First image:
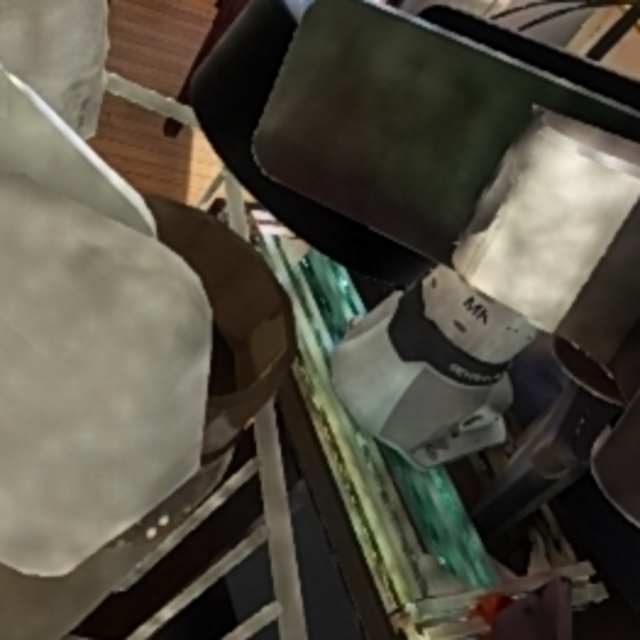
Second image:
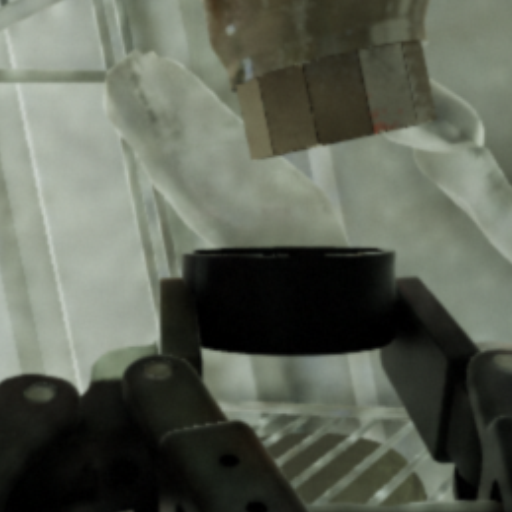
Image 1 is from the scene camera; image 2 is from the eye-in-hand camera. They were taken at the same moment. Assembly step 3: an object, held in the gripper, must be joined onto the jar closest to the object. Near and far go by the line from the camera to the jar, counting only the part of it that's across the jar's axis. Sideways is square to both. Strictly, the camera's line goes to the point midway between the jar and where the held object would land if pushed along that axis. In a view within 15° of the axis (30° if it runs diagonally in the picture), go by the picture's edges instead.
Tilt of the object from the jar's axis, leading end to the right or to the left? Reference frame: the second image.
Right
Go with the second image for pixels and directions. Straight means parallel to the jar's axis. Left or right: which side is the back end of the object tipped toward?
Left
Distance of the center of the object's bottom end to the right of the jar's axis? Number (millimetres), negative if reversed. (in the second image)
-15.8
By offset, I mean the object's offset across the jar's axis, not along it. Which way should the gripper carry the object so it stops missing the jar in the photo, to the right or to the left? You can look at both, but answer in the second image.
It should carry it to the right.
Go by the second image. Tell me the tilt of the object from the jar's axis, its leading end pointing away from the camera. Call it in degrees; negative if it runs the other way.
+5
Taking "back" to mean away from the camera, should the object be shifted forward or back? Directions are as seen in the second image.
back
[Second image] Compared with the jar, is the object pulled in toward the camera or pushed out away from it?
Pulled in
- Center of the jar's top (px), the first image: (185, 291)
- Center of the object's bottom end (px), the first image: (311, 168)
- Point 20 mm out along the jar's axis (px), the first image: (251, 201)
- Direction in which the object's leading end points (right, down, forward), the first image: [-0.57, 0.67, 0.47]
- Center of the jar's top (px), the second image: (341, 141)
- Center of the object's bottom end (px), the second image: (286, 250)
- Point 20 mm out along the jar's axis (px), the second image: (359, 233)
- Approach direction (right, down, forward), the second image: [-0.21, -0.98, -0.05]
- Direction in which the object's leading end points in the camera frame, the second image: [-0.02, -1.00, -0.01]
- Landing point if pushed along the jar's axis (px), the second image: (267, 157)
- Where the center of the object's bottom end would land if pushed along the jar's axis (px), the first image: (244, 254)
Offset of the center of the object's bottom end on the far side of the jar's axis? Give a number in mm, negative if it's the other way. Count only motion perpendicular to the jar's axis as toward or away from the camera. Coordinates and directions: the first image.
+15.8
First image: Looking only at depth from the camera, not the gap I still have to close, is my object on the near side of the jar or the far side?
It's on the far side.
